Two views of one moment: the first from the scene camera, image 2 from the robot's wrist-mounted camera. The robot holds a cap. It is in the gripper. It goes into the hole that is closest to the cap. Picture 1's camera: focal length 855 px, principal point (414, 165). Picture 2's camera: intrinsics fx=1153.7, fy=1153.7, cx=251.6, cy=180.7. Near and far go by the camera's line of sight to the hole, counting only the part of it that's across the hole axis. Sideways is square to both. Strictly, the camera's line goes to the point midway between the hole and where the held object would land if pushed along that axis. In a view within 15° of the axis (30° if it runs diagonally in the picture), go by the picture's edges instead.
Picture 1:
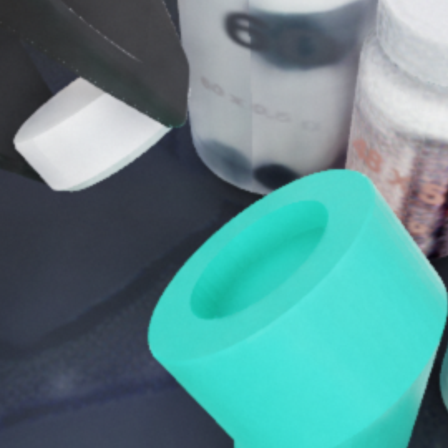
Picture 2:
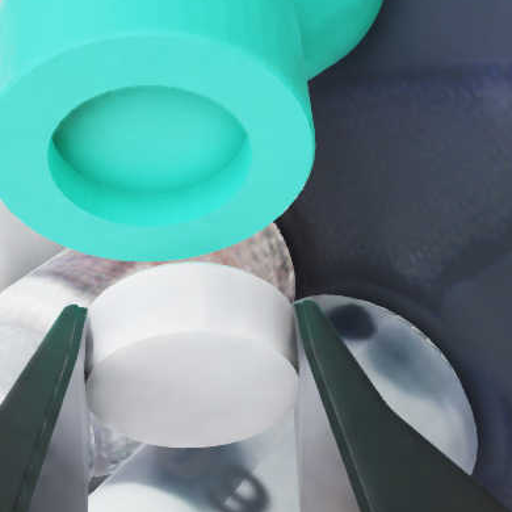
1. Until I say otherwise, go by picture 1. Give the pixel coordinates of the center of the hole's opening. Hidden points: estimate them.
(258, 256)
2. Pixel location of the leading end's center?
(127, 142)
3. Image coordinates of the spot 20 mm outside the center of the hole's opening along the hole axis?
(189, 172)
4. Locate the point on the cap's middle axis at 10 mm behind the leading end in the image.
(87, 94)
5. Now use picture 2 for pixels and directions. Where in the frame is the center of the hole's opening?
(150, 160)
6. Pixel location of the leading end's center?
(190, 320)
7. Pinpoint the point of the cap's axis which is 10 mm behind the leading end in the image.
(191, 387)
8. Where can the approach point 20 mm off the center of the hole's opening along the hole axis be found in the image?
(152, 268)
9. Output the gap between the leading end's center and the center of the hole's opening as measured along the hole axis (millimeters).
29.9 mm
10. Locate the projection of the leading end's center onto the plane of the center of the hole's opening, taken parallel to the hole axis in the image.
(183, 151)
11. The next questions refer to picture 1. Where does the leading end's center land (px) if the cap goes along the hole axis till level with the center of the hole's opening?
(235, 270)
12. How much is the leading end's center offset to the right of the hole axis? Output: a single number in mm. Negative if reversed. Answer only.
-4.7
